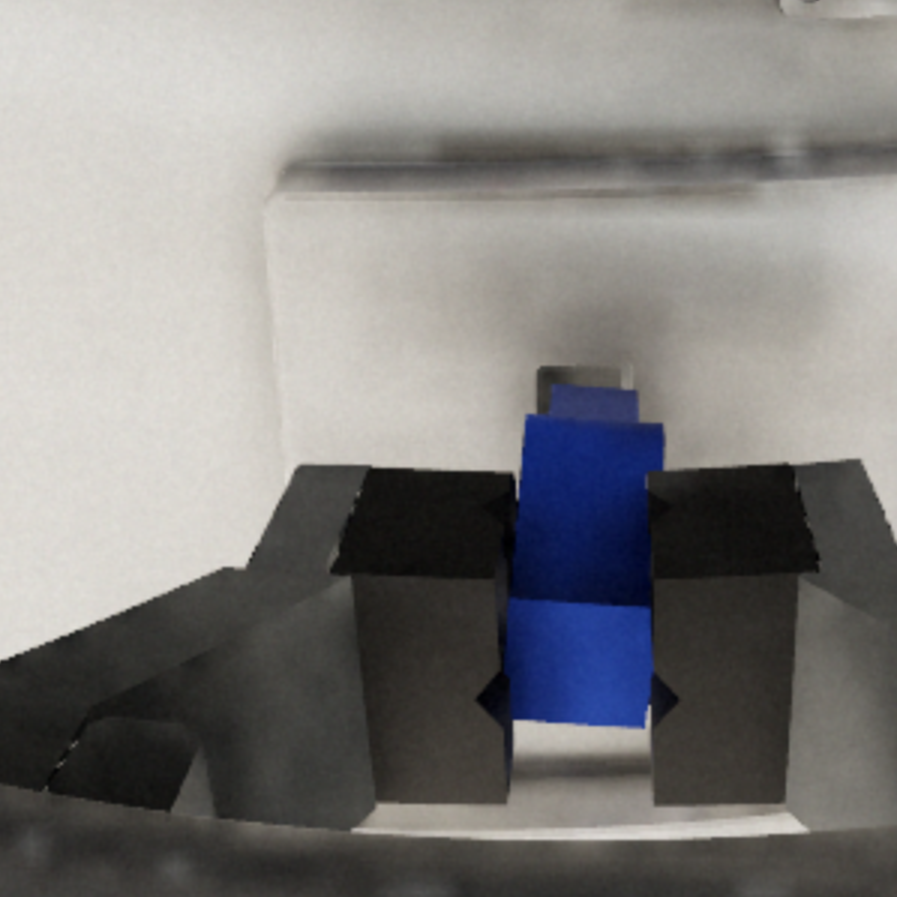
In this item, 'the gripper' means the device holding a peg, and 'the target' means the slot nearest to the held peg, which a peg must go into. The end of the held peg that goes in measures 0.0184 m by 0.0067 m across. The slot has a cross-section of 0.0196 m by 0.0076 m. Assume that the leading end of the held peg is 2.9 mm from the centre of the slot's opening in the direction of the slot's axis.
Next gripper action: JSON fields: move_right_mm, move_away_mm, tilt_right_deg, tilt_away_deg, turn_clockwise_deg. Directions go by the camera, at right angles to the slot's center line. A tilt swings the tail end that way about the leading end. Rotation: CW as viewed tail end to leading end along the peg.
{"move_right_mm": 0.1, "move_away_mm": -0.1, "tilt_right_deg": 4, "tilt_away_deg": 1, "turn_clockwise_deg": -5}

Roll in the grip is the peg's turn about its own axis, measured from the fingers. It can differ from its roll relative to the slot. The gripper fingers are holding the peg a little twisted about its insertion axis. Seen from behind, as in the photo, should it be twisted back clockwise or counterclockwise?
Counterclockwise

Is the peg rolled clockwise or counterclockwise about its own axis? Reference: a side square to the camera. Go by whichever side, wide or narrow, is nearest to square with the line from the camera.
Clockwise

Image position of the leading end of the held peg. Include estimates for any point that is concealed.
(586, 490)

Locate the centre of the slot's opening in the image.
(585, 472)

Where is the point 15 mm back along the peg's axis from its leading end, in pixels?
(582, 585)

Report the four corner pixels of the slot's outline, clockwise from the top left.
(535, 366), (630, 363), (633, 569), (542, 572)

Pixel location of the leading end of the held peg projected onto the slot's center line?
(587, 488)
